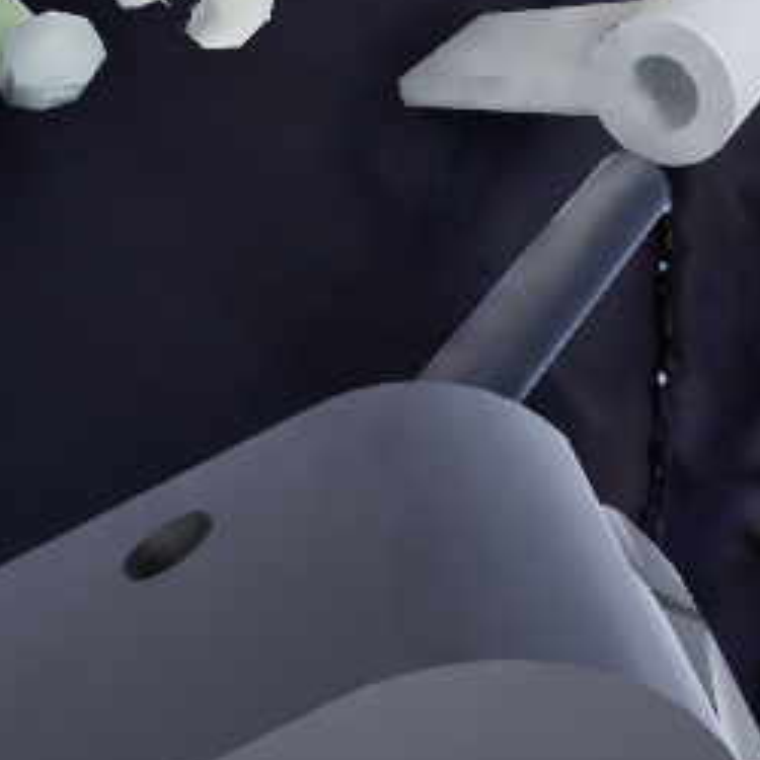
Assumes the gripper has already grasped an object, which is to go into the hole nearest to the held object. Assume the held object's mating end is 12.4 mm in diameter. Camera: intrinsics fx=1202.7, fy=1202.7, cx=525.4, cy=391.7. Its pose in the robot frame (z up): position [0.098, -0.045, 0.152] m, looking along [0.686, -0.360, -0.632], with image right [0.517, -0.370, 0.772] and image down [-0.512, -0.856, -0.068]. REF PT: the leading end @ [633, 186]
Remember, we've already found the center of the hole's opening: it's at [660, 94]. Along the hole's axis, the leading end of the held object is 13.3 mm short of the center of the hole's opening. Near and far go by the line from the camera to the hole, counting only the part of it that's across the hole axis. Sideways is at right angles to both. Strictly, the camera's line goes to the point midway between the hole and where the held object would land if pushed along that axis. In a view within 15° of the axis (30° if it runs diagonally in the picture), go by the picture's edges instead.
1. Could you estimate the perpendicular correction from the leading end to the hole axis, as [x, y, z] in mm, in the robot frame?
[-0.9, 8.8, 2.5]
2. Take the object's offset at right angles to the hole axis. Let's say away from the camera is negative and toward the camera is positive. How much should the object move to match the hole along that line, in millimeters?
+6 mm
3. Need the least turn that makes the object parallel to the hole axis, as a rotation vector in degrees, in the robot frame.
[0, 0, -1]
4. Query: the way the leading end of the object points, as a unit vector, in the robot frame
[0.99, 0.12, -0.01]
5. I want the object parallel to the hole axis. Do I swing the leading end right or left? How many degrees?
1° right
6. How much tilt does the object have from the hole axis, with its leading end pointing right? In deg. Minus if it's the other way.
-1
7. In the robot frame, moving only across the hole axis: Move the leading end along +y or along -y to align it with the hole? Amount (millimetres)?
9 mm +y
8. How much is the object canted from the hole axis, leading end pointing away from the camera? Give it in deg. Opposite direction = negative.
0
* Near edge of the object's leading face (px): [655, 162]
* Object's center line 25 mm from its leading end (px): [563, 273]
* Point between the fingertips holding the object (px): [310, 553]
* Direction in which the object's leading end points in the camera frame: [0.46, -0.61, 0.64]
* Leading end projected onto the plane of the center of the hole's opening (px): [667, 146]
